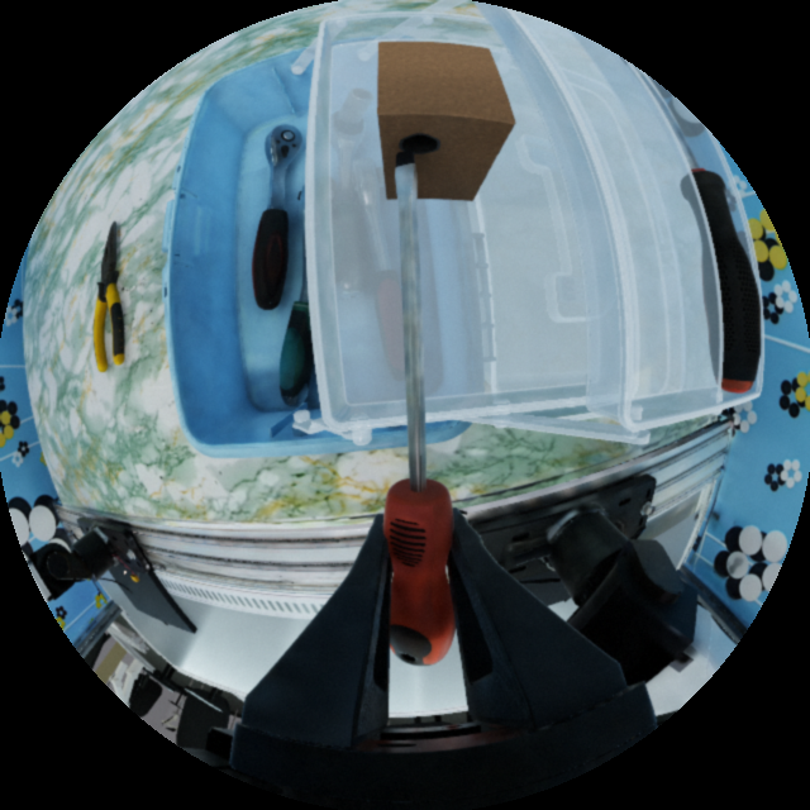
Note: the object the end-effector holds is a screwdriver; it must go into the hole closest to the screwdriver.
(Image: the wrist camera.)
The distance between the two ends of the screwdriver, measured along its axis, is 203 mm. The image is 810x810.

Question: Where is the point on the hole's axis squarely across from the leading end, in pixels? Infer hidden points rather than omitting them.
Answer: (420, 150)

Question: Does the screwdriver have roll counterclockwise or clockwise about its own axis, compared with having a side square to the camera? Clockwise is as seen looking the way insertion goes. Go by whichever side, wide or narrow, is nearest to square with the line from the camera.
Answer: Counterclockwise

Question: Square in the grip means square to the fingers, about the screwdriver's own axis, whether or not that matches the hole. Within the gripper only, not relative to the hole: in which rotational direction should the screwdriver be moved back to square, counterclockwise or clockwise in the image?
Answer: Clockwise

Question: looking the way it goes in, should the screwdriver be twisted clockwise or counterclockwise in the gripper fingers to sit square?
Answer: clockwise

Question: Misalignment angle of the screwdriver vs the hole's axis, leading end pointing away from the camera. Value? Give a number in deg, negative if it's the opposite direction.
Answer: -1

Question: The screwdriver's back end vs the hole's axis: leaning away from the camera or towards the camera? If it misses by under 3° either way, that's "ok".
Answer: ok

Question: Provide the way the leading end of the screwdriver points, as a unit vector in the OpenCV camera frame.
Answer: [-0.04, -0.97, -0.23]

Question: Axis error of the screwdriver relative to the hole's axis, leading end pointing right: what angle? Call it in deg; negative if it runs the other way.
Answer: 0

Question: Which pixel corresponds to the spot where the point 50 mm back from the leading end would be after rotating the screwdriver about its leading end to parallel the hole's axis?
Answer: (411, 309)

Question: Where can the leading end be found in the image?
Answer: (404, 151)

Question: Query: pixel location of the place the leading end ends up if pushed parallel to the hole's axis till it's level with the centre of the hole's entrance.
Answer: (404, 145)

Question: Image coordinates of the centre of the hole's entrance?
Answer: (419, 144)
